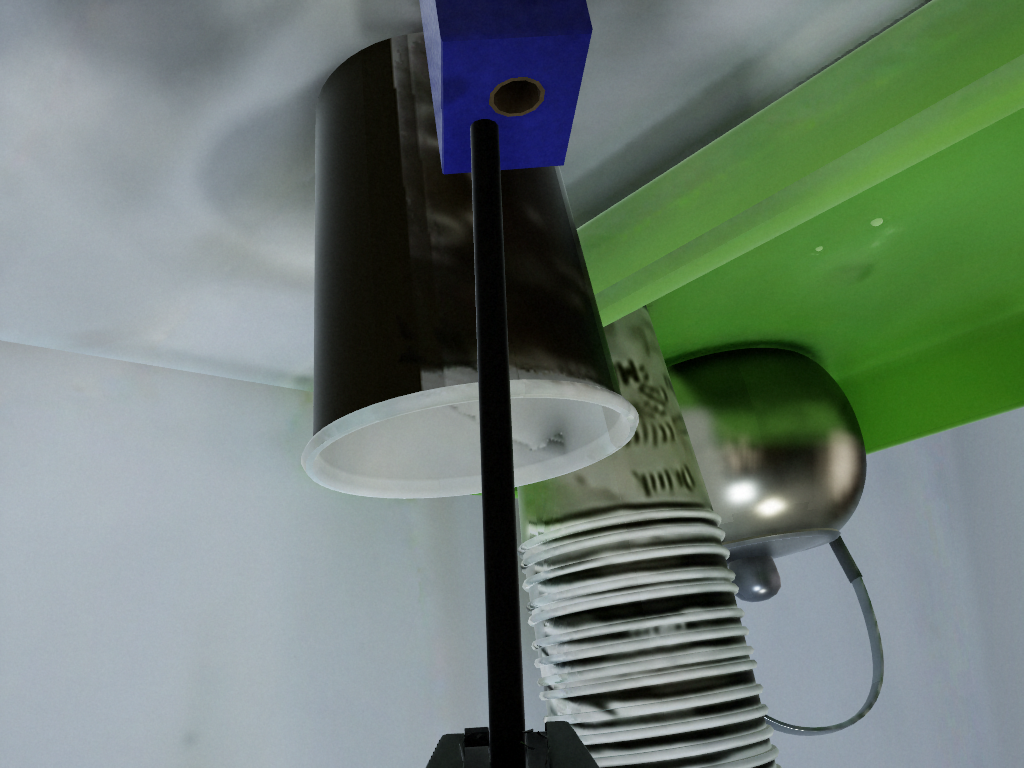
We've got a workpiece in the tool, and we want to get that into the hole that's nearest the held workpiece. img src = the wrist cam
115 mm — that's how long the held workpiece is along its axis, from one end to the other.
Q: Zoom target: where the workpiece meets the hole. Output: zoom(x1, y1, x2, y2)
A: zoom(310, 0, 720, 410)
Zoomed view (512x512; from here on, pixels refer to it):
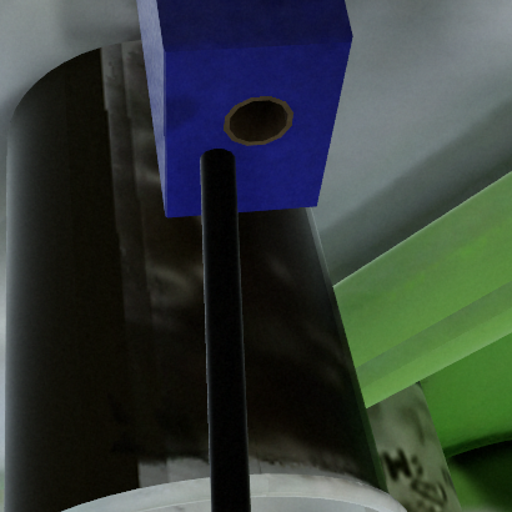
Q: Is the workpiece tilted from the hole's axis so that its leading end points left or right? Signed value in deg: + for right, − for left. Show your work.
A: Leading end at (217, 159)
30 mm back along its center line: (226, 390)
If it were straight, that would be at (253, 383)
The difference has a component of 28.2 px left
At about 9.14 px/mm, that's 28.2 / 9.14 = 3.1 mm
Its back end leans asin(3.1 / 30) = 6° that way, so its leading end points right
Final answer: 6
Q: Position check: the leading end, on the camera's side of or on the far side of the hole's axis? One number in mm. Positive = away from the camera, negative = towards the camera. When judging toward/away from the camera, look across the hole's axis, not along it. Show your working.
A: Leading end at (217, 159), hole at (258, 121)
Gap along the axis ≈ 10.5 mm
Pushed straight in, it lands at (206, 90)
Its miss has a component of 40.4 px towards the camera
Scale that way ≈ 5.54 px/mm
Offset = 40.4 / 5.54 = 7.3 mm
Final answer: -7.3
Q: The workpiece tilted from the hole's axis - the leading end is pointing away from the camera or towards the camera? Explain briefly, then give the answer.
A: Leading end at (217, 159)
30 mm back along its center line: (226, 390)
If it were straight, that would be at (253, 383)
The difference has a component of 4.2 px away from the camera
At about 4.06 px/mm, that's 4.2 / 4.06 = 1.0 mm
Its back end leans asin(1.0 / 30) = 2° that way, so its leading end points towards the camera
Final answer: towards
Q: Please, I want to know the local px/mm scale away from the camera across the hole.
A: 5.3
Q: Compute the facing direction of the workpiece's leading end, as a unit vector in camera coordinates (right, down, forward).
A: [-0.04, -0.95, 0.32]
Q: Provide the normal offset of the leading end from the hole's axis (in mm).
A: 9.3 mm
